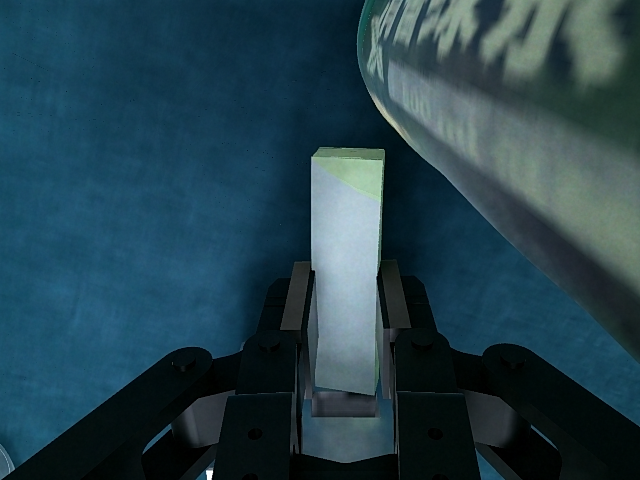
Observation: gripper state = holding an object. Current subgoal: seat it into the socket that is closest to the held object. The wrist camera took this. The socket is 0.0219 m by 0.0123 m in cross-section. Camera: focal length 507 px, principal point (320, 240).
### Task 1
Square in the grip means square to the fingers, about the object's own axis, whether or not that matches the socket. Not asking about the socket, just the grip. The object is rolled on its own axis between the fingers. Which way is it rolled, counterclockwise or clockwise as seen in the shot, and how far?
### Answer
Clockwise, 13°
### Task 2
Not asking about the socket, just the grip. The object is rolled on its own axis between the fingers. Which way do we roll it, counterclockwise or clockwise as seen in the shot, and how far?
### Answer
Counterclockwise, 13°
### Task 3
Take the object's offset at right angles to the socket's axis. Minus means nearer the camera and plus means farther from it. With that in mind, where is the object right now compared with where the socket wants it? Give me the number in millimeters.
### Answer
+5 mm
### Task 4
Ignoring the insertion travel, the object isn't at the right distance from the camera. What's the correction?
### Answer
Bring it closer to the camera.
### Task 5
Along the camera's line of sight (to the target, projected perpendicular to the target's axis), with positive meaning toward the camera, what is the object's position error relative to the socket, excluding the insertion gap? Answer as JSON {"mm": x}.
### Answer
{"mm": -5}
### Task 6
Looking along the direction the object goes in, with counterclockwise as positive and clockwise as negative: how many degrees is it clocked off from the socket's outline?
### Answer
-15°
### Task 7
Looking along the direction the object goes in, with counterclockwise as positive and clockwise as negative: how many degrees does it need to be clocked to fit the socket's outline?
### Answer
15°
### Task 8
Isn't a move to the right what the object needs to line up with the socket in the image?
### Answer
No
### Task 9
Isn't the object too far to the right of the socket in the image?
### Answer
Yes
